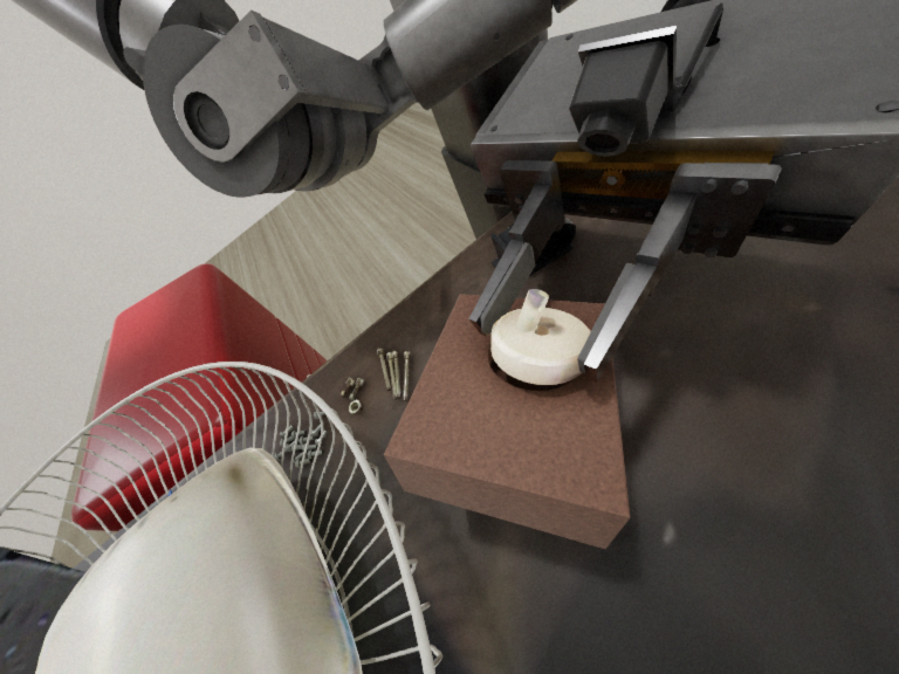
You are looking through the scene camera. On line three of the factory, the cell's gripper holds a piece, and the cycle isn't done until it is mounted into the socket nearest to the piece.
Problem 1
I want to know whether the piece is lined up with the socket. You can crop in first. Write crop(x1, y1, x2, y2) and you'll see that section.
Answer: crop(460, 260, 630, 430)
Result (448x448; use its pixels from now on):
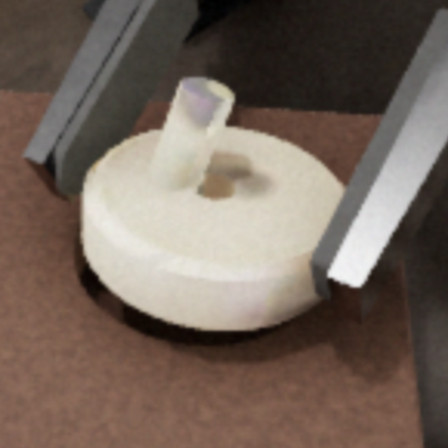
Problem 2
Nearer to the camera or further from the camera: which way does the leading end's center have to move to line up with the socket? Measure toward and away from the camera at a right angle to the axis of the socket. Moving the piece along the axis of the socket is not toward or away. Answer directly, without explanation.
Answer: Further
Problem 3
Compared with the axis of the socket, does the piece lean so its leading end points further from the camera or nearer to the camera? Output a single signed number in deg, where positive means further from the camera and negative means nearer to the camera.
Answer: -6
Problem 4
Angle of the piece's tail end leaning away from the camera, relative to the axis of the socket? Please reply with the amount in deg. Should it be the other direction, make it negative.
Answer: 6
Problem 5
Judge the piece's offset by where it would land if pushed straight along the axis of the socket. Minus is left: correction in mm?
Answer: -2.0 mm
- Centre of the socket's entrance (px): [193, 249]
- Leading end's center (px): [206, 246]
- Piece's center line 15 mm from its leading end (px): [215, 172]
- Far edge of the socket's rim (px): [200, 172]
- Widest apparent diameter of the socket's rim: 250 px
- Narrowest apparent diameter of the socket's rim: 173 px
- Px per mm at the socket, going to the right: 5.9
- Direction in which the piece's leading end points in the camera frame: [0.07, 0.81, 0.59]
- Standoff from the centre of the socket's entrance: 5.2 mm
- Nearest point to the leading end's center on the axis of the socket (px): [194, 228]
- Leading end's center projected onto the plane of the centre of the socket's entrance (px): [204, 268]
